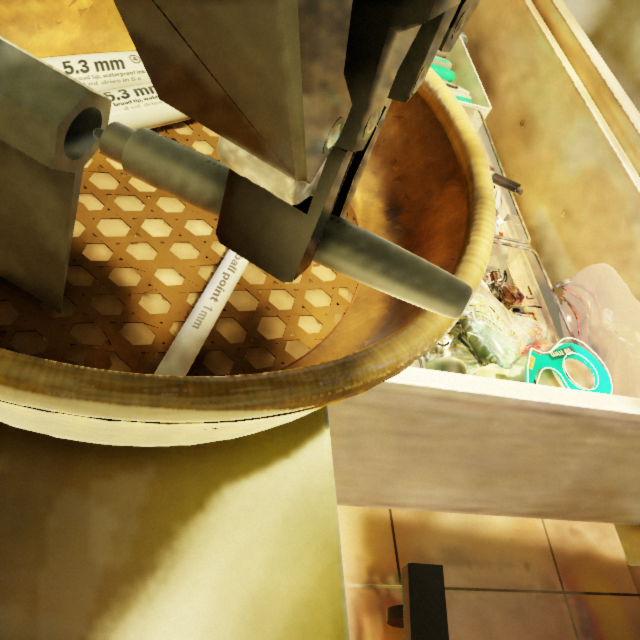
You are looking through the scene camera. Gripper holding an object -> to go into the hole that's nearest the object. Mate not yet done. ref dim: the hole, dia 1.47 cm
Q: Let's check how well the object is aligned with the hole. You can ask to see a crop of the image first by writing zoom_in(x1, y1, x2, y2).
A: zoom_in(0, 30, 270, 300)
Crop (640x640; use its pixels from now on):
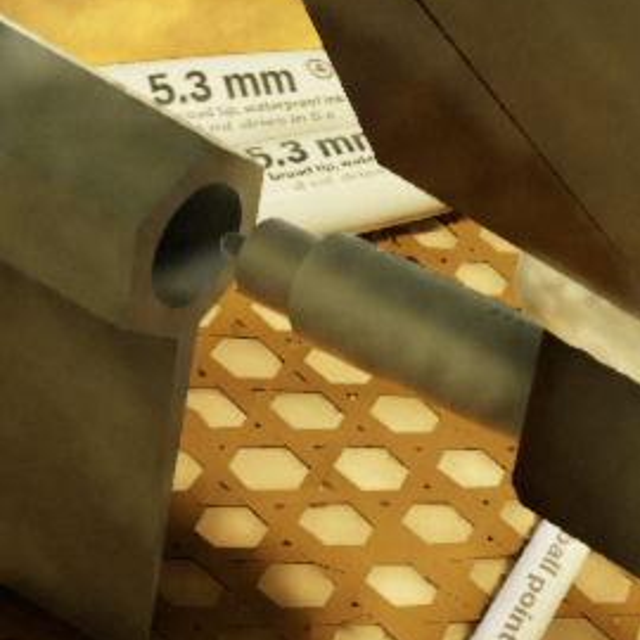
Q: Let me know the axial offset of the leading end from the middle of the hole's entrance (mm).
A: 3.0
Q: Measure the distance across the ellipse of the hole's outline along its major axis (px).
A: 138
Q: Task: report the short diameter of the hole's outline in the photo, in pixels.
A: 71
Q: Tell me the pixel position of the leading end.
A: (224, 240)
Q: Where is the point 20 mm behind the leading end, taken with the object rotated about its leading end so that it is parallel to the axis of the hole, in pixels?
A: (387, 333)
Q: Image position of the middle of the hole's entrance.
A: (197, 246)
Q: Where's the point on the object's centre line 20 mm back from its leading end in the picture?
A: (380, 315)
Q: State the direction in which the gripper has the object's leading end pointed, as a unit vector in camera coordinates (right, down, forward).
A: [-0.87, -0.44, 0.22]
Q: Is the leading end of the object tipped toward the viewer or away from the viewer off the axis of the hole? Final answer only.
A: away
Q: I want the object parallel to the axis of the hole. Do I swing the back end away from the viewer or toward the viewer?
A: away
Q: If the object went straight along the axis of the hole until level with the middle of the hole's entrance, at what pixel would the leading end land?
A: (199, 226)
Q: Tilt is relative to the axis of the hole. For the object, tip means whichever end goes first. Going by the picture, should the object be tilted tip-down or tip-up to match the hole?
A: tip-up
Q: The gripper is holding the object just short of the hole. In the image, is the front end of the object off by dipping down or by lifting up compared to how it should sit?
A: down
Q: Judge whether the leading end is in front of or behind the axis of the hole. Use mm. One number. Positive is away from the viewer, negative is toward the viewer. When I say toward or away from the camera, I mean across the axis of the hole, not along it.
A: -1.5
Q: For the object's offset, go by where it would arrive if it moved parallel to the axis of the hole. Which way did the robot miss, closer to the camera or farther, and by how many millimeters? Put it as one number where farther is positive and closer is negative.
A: -1.5 mm
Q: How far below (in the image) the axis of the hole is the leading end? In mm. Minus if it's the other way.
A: -1.9
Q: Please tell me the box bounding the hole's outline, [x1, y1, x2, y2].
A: [151, 182, 241, 308]
